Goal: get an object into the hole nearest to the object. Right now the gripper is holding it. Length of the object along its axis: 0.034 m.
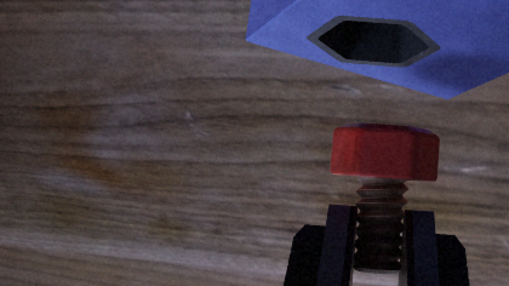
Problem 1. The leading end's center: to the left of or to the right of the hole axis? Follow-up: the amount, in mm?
4.9 mm right

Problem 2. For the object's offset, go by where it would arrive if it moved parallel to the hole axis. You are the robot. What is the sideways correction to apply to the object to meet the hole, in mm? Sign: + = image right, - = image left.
-4.9 mm

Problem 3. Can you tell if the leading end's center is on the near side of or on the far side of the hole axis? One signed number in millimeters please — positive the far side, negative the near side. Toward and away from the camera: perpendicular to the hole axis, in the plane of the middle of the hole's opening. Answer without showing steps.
6.8

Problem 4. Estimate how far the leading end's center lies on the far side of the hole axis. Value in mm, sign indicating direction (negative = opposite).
6.8

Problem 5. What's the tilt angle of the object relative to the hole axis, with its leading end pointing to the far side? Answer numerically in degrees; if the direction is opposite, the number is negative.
-14

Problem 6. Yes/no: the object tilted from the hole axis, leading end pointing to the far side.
No
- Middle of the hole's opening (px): (373, 43)
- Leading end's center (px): (387, 126)
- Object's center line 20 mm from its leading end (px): (380, 212)
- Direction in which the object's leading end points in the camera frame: [0.08, -0.99, 0.14]
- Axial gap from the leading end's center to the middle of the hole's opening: 18.3 mm
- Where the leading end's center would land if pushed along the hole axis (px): (392, 55)
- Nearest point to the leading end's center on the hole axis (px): (367, 115)
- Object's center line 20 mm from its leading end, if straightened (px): (380, 210)
